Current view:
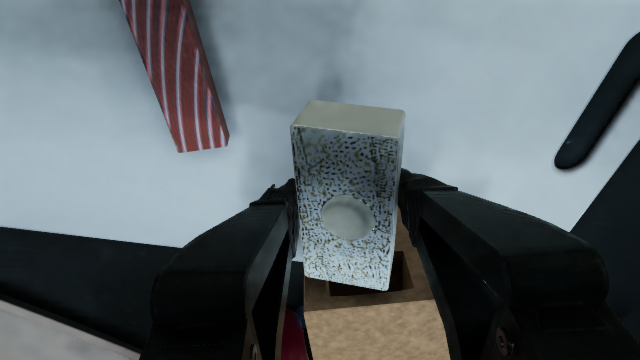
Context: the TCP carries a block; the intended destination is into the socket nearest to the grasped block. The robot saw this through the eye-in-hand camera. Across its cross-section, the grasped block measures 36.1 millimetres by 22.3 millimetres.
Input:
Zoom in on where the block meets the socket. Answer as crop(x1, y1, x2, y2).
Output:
crop(210, 60, 480, 330)
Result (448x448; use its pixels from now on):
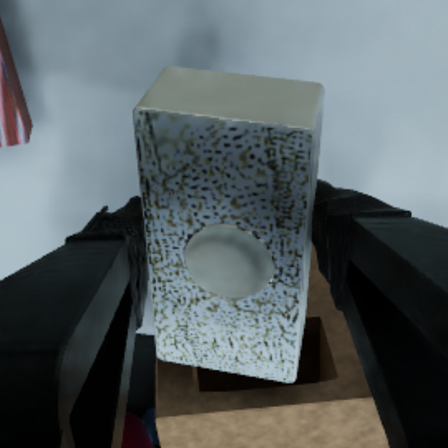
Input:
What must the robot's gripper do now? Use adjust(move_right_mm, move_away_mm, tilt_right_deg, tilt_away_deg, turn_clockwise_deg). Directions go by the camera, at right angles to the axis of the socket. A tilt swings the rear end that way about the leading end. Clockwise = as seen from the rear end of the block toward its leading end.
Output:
adjust(7.3, -0.6, -4, 1, -17)
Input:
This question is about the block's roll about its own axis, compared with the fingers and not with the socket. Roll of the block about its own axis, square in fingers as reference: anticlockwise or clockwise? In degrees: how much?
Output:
clockwise, 16.6°
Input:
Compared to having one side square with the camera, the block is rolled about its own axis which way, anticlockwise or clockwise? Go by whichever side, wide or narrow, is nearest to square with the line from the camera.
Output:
clockwise
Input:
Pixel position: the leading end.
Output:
[232, 341]
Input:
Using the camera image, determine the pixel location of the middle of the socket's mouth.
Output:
[260, 353]
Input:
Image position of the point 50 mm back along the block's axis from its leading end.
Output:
[231, 184]
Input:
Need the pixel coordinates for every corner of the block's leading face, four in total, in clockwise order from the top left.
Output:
[178, 303], [304, 323], [295, 385], [156, 360]
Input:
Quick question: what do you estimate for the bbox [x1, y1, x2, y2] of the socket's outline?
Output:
[190, 316, 339, 394]
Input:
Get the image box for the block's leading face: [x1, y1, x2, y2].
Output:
[156, 303, 304, 385]
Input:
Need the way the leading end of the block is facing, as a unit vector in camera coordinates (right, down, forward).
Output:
[0.05, 0.82, 0.56]
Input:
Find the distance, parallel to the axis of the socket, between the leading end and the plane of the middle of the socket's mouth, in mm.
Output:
4.6 mm
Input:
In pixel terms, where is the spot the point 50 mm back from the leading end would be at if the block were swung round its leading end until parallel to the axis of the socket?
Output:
[217, 183]
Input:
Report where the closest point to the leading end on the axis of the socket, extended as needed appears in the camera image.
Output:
[259, 341]
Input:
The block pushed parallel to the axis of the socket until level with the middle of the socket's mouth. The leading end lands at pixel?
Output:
[233, 353]
